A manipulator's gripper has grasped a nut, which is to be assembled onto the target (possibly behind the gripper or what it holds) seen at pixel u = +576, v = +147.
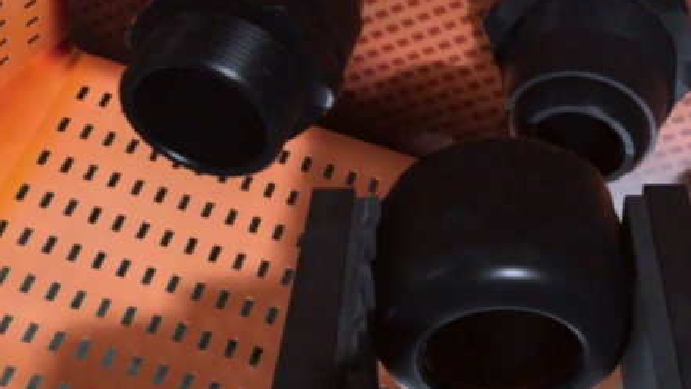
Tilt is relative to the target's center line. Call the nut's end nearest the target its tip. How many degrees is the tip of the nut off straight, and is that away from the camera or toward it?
4°, away from the camera
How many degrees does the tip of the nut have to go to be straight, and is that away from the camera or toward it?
4°, toward the camera
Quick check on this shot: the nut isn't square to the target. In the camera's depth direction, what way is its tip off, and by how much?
Away from the camera, 4°
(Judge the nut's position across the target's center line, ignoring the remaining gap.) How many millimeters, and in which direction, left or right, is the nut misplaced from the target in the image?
10.5 mm, left
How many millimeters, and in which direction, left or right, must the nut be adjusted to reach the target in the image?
10.5 mm, right
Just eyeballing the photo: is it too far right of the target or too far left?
It's too far left.
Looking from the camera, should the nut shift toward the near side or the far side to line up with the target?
Near side
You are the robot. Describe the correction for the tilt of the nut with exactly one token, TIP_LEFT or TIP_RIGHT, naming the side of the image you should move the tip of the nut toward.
TIP_RIGHT
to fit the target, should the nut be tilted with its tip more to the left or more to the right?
right
